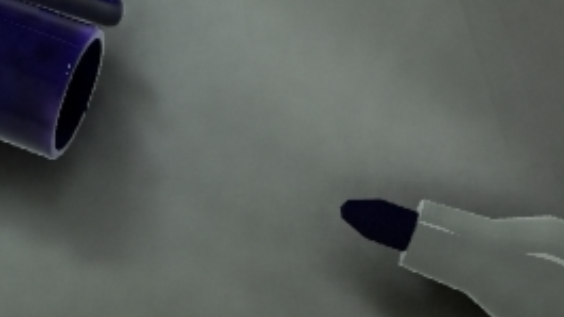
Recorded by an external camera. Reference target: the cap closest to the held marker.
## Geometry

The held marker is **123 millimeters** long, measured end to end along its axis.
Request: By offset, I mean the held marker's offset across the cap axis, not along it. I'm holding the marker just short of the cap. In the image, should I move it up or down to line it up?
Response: up

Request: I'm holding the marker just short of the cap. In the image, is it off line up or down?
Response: down

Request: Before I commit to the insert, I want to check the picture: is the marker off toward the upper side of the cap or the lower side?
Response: It's off toward the lower side in the picture.
